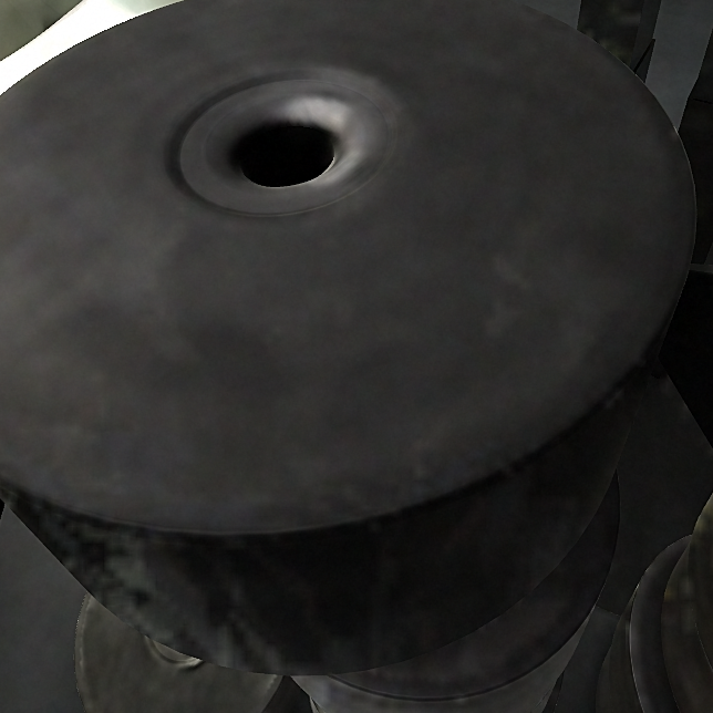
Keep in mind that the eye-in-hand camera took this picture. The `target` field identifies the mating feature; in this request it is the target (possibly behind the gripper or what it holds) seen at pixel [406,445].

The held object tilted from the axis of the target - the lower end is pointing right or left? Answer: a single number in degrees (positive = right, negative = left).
0

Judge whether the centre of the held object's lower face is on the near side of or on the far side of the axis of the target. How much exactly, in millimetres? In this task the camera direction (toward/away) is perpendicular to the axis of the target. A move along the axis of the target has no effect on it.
near side, 10 mm
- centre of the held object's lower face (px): (316, 319)
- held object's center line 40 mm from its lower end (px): (283, 136)
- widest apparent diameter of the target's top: 423 px
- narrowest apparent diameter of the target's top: 396 px
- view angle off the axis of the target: 27 deg

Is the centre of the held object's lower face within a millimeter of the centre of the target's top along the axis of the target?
no
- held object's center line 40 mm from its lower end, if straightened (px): (283, 135)
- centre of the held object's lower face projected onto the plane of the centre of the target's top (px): (348, 493)
